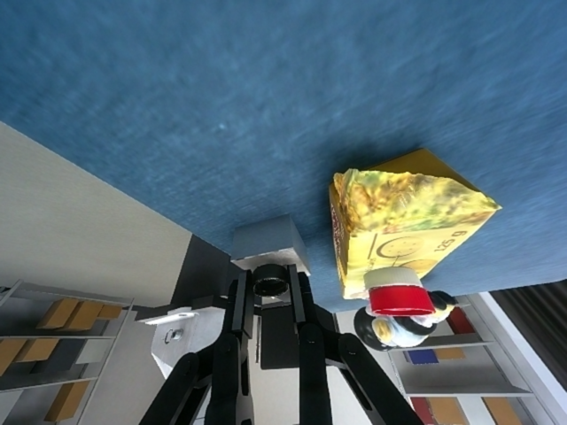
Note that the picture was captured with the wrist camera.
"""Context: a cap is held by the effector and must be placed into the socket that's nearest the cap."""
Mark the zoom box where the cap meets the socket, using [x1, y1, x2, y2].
[210, 220, 310, 320]
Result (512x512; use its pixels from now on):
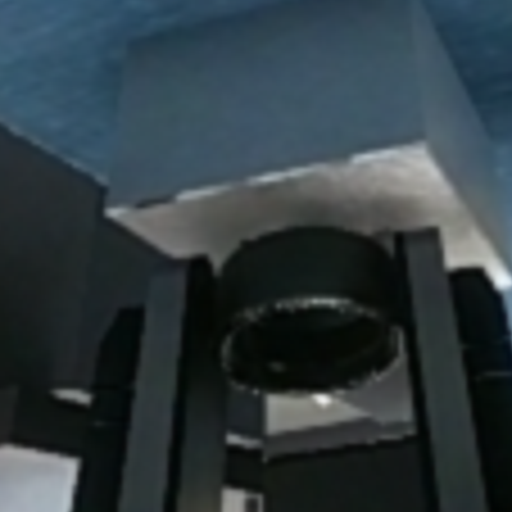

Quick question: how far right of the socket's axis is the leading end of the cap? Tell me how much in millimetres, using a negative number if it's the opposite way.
-2

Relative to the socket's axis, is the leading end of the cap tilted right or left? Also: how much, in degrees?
0 deg

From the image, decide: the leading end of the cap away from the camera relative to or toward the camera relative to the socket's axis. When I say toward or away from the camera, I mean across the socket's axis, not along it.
toward

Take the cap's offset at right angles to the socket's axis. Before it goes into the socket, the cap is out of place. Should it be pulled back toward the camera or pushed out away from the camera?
Pushed out

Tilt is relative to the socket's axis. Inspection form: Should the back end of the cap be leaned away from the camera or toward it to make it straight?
The back end should be leaned 12° away from the camera.

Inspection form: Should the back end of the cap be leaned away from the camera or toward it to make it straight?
The back end should be leaned 12° away from the camera.

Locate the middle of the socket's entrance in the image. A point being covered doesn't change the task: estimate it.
(320, 254)

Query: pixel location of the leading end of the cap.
(308, 273)

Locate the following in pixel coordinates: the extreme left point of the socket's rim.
(231, 259)

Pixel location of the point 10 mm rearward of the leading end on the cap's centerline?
(309, 338)

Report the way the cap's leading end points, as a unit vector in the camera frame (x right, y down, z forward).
[-0.08, -0.63, 0.77]

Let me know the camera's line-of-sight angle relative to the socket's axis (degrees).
70 deg

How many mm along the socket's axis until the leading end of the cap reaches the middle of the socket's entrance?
6 mm

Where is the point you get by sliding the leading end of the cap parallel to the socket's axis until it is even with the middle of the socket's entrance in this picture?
(307, 235)

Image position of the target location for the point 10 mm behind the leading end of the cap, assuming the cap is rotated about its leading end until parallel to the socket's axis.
(309, 344)
